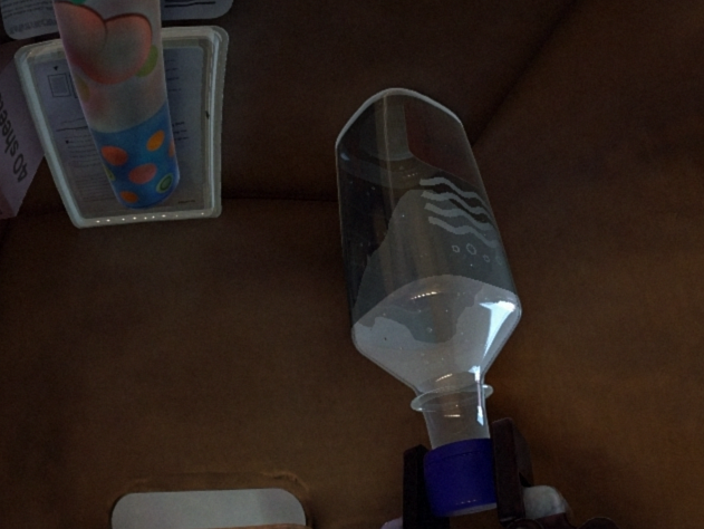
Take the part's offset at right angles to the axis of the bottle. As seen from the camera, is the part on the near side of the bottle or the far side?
near

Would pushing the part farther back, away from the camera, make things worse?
No

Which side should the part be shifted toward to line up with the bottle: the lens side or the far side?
the far side

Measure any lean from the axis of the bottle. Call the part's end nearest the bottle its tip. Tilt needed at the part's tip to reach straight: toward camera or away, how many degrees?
Toward, 7°
